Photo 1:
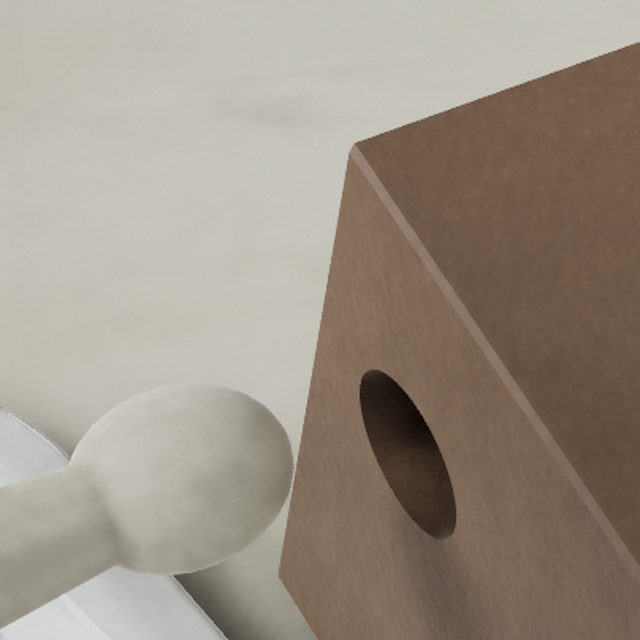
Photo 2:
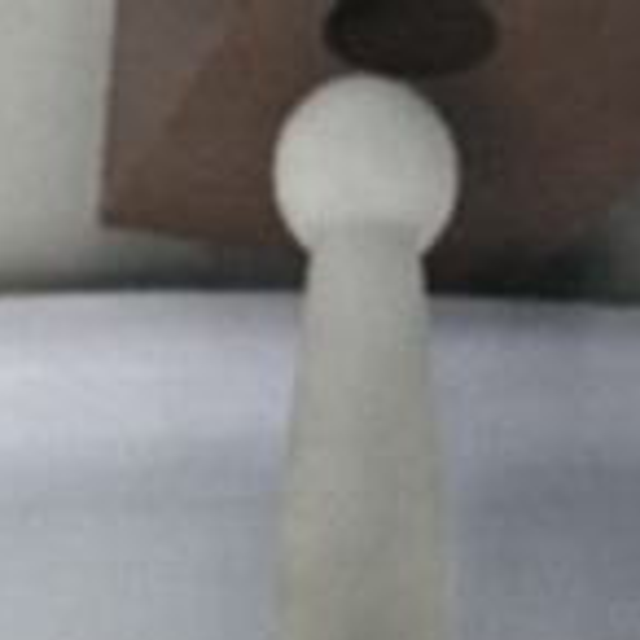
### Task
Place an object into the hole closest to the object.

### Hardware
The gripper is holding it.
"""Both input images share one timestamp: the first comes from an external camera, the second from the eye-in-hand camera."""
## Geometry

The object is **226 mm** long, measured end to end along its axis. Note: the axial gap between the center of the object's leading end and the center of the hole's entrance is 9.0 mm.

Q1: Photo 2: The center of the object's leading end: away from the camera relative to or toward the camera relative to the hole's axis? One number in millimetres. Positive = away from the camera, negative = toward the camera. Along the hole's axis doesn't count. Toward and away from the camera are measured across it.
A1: -4
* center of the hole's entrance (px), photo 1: (407, 455)
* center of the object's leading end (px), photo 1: (283, 434)
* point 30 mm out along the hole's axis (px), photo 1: (74, 598)
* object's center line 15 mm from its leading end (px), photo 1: (115, 506)
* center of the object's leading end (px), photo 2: (366, 86)
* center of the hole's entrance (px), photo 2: (410, 34)
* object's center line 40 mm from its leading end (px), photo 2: (365, 496)
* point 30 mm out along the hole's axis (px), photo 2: (409, 309)
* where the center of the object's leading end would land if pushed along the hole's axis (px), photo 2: (367, 8)
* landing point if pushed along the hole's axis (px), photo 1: (379, 395)
